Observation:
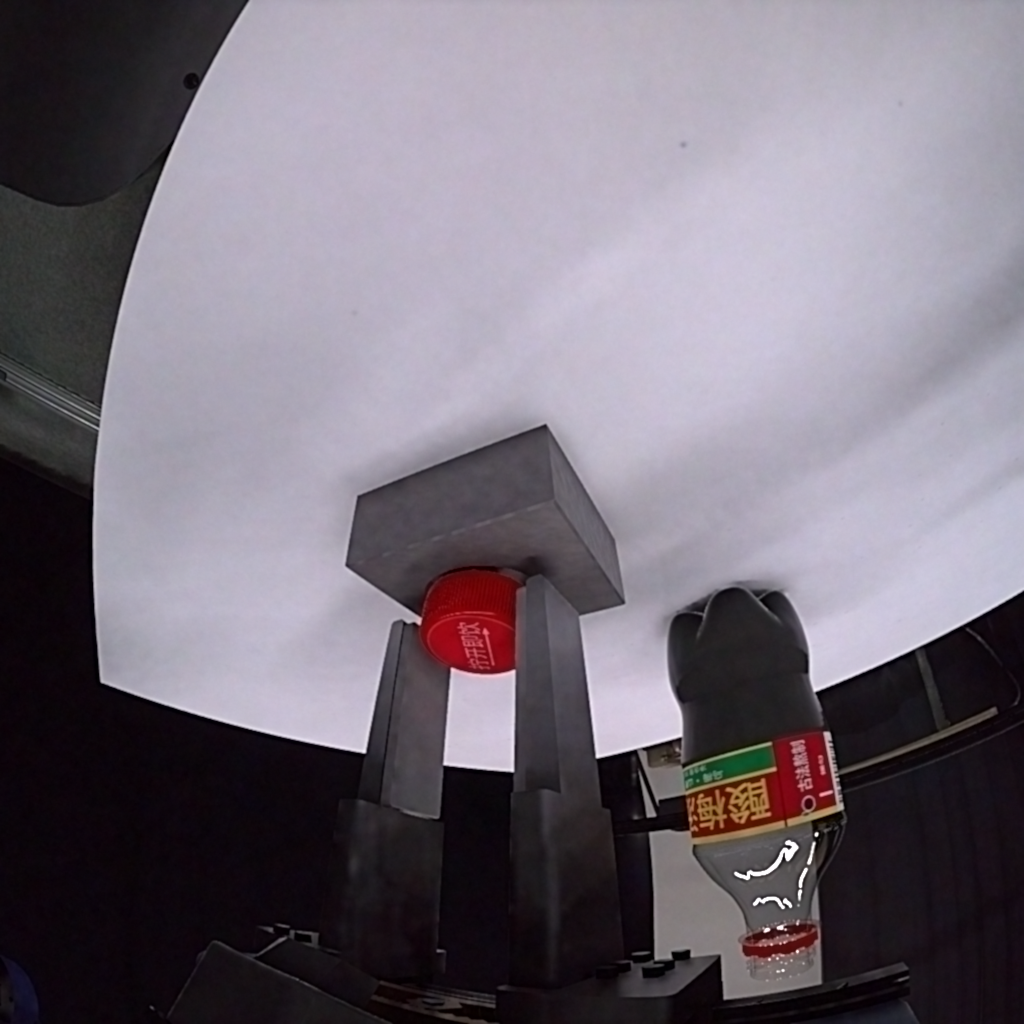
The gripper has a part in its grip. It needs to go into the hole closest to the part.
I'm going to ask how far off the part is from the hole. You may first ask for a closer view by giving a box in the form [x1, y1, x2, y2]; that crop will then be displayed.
[390, 490, 590, 690]
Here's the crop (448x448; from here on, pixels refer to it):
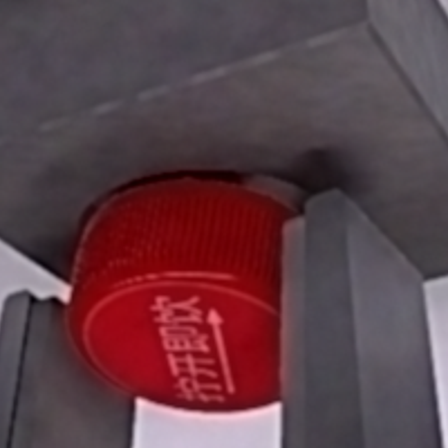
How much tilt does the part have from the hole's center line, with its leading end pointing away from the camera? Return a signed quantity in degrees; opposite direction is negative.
13
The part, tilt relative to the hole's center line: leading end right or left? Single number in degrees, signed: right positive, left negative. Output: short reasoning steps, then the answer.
Leading end at (208, 264)
10 mm back along its center line: (197, 332)
If it were straight, that would be at (208, 343)
The difference has a component of 11.2 px left
At about 8.93 px/mm, that's 11.2 / 8.93 = 1.3 mm
Its tail end leans asin(1.3 / 10) = 7° that way, so its leading end points right
Answer: 7
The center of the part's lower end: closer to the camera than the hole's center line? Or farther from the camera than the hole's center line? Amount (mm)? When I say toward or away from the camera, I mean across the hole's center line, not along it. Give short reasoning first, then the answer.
Leading end at (208, 264), hole at (207, 236)
Gap along the axis ≈ 5.4 mm
Pushed straight in, it lands at (207, 223)
Its miss has a component of 12.8 px closer to the camera
Scale that way ≈ 3.84 px/mm
Offset = 12.8 / 3.84 = 3.3 mm
Answer: 3.3 mm closer
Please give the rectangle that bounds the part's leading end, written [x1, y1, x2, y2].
[83, 176, 335, 338]
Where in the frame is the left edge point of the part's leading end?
(83, 251)
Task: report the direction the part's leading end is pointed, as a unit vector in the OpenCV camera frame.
[0.08, -0.64, 0.76]
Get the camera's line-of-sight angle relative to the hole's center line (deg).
63
